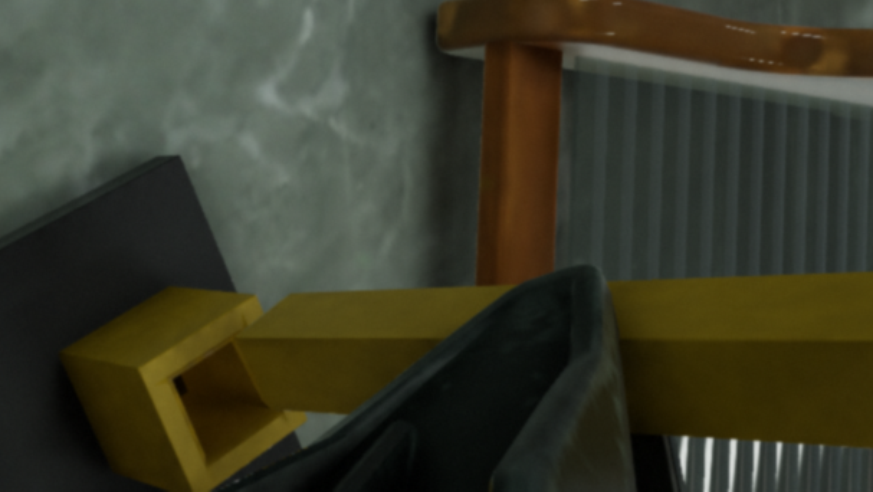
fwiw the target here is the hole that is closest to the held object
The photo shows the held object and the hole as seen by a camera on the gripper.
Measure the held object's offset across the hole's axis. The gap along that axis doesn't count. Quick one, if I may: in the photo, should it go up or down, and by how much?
Down, 9 mm

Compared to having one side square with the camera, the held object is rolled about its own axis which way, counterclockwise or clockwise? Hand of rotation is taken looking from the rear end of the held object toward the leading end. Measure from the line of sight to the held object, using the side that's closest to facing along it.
counterclockwise

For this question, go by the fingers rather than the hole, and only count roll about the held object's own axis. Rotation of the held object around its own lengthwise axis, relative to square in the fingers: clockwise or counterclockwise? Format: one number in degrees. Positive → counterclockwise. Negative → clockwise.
-5

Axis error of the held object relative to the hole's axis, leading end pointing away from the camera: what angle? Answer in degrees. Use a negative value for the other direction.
-3
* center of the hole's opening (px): (227, 395)
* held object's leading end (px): (270, 350)
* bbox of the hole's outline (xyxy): [169, 329, 281, 464]
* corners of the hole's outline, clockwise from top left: (169, 378), (246, 329), (281, 412), (207, 464)
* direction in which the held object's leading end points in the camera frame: [-0.69, 0.08, 0.72]
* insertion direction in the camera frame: [-0.63, 0.01, 0.77]
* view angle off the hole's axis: 33 deg
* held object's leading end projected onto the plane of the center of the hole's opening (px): (231, 344)
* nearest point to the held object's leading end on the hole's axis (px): (266, 404)
